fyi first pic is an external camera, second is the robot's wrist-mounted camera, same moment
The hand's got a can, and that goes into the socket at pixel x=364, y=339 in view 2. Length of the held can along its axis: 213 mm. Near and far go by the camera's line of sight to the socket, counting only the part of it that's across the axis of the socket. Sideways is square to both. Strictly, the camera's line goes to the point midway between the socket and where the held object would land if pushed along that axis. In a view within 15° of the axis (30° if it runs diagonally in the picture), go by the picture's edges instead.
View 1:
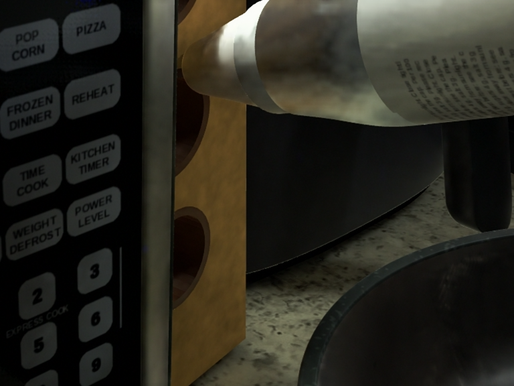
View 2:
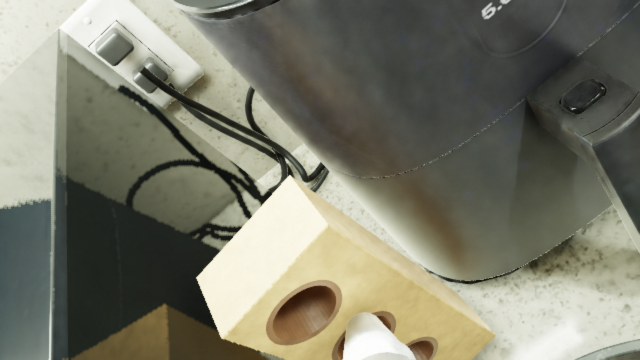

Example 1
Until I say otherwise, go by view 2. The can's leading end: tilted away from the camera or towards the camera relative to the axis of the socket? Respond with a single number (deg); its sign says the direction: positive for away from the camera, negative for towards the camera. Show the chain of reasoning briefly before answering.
If it were straight, the can would be seen about 58° from end-on
It's seen about 38° from end-on
Its back end leans 58 - 38 = 20° towards the camera, so its leading end points away from the camera
=> 20
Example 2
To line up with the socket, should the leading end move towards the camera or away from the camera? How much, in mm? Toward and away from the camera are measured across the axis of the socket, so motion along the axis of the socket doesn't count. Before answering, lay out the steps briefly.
View 2: leading end at (362,324), socket at (364,339)
View 1: leading end at (197,68), socket at (171,125)
Let g be the gap along the axis, d the offset away from view 2's camera, and s the offset to the right in view 2
s ≈ 3.8 mm
In view 2 it looks -7.4 mm out along the axis: 0.86 g + 0.51 d = -7.4
In view 1 it looks -21.3 mm across the axis (down is positive): 0.97 d - 0.26 s = -21.3
Solving: g = 3.8 mm, d = -20.9 mm
=> Away, 20.9 mm
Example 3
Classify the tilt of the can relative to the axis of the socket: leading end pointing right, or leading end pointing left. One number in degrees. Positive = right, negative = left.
11
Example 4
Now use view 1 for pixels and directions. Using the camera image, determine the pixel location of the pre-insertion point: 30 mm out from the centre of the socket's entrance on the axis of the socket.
(241,148)
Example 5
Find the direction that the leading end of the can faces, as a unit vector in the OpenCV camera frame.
[-0.71, 0.04, 0.70]
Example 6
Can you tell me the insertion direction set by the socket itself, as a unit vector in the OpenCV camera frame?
[-0.81, -0.29, 0.50]
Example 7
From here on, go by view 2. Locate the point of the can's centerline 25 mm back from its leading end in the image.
(372,354)
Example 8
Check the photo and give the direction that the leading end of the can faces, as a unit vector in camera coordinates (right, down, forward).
[-0.13, -0.36, 0.92]
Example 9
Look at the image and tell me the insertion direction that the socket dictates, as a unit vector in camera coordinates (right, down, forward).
[-0.44, -0.52, 0.73]
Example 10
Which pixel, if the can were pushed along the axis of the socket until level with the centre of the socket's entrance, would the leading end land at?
(358,318)
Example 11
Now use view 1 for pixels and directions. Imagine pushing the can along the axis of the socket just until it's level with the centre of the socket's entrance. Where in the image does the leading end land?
(188,65)
